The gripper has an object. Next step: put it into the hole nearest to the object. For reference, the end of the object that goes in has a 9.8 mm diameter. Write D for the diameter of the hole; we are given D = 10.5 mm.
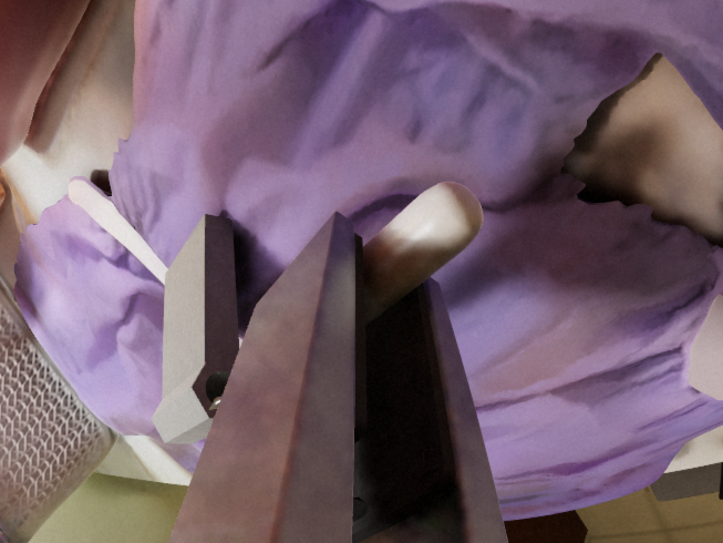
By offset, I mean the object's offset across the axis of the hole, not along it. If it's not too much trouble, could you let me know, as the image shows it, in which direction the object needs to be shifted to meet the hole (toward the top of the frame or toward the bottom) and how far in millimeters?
Toward the top of the frame, 6.8 mm
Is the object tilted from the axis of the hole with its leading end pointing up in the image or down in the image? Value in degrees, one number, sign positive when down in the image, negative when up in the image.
+7
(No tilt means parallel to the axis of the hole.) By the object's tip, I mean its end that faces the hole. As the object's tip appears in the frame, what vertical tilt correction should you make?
Tip tilted up
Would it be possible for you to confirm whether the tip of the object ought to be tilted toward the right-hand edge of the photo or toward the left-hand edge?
It ought to be tilted toward the right-hand edge.
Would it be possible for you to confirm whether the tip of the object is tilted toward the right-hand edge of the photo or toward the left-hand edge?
It is tilted toward the left-hand edge.
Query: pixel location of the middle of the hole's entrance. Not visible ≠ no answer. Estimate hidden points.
(224, 389)
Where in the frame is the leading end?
(209, 409)
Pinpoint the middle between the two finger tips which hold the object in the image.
(345, 298)
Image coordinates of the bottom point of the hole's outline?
(223, 408)
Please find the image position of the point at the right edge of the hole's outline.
(242, 392)
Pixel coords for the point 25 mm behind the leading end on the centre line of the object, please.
(256, 373)
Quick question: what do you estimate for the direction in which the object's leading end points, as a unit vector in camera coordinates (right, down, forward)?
[-0.53, 0.57, 0.62]
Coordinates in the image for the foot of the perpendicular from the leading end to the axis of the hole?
(227, 387)
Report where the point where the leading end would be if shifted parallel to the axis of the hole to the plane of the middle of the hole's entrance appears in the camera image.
(205, 411)
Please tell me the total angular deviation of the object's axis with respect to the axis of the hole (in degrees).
9
